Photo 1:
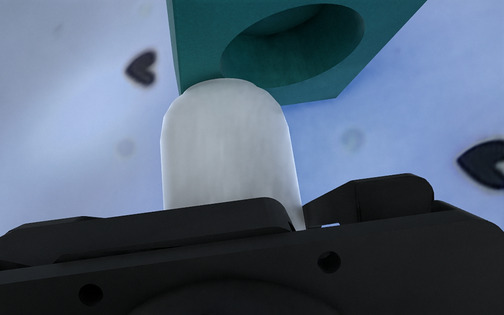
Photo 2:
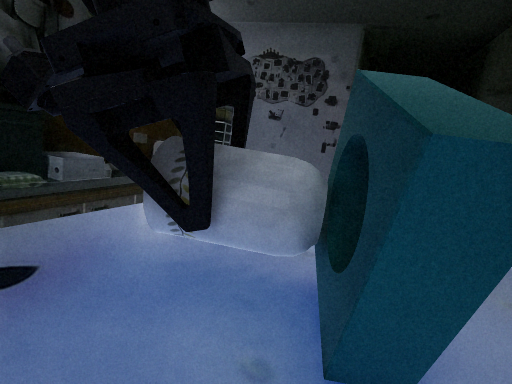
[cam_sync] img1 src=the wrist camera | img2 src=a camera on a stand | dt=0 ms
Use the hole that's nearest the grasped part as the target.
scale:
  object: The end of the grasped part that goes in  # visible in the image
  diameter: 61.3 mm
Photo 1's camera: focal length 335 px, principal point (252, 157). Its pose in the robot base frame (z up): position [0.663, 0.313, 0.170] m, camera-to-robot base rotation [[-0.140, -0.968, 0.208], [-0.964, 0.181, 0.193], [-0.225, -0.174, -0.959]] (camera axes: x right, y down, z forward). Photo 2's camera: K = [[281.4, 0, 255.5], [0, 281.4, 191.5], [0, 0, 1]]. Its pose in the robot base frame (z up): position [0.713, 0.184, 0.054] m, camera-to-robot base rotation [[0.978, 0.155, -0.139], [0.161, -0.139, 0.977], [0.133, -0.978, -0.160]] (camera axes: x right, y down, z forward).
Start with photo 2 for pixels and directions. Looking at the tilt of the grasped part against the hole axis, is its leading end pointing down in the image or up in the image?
down

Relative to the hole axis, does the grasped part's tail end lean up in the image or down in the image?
up

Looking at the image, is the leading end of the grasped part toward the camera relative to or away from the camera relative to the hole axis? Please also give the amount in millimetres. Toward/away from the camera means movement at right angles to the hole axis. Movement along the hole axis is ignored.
away, 40 mm

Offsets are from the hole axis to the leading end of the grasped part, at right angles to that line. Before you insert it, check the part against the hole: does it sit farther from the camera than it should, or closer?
Farther

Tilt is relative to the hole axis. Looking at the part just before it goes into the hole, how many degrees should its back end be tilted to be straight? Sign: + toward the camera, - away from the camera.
+4°

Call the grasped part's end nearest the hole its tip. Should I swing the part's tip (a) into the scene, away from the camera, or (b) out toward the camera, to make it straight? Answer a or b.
a
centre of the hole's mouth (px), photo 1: (291, 54)
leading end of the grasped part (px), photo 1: (220, 96)
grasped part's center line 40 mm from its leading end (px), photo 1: (229, 174)
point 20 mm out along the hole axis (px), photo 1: (302, 96)
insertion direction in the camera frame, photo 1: [-0.21, -0.95, 0.22]
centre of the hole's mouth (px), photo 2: (343, 202)
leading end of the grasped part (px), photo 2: (321, 213)
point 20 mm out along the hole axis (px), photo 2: (300, 196)
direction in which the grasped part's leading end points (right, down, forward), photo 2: [0.97, 0.18, -0.14]
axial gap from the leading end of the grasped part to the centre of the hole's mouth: 3 mm
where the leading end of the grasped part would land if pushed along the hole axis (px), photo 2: (325, 213)
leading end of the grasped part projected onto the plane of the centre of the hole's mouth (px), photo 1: (219, 91)
